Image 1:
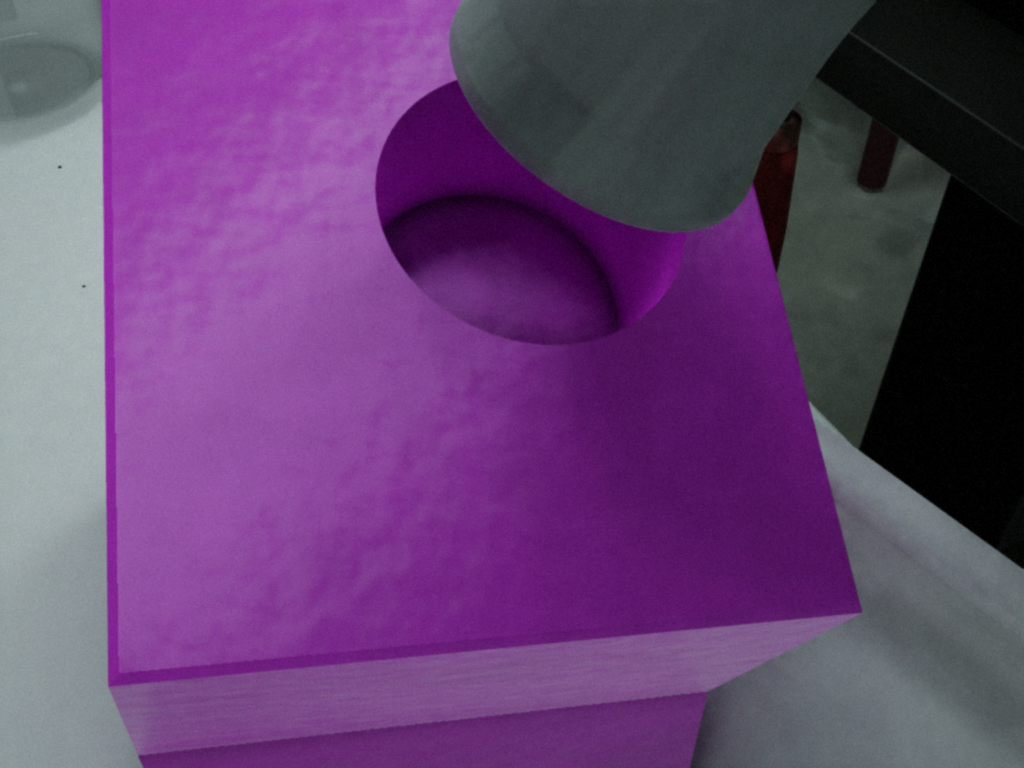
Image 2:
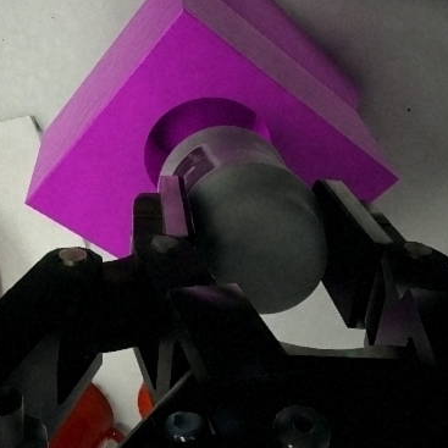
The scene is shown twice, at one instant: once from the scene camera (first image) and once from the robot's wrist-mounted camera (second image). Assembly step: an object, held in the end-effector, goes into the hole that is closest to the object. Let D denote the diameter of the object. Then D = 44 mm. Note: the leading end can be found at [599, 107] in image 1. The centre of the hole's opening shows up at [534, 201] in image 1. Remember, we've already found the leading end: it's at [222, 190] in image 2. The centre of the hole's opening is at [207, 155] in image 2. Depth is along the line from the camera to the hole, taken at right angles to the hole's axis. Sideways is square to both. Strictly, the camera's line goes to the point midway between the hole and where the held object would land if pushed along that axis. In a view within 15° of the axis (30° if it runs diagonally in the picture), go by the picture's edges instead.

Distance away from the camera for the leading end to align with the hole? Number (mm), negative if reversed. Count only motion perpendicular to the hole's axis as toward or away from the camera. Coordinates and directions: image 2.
0
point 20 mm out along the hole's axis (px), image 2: [212, 185]
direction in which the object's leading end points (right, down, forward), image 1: [-0.45, 0.57, 0.68]

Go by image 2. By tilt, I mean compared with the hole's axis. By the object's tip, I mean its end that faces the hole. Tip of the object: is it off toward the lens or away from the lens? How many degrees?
Away from the lens, 20°
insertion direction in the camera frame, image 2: [0.02, -0.57, 0.82]

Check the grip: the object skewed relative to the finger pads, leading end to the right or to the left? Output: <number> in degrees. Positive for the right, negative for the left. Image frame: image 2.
0
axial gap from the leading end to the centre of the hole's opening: 25 mm
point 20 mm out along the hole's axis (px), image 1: [569, 120]
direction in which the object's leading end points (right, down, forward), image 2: [0.00, -0.25, 0.97]
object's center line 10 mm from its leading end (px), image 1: [640, 49]

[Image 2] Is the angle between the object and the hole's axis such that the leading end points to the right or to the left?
left

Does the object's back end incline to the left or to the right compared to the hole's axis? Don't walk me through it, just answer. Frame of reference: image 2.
right
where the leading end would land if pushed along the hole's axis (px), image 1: [552, 210]
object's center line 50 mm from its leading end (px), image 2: [251, 234]
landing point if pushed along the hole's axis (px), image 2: [215, 153]
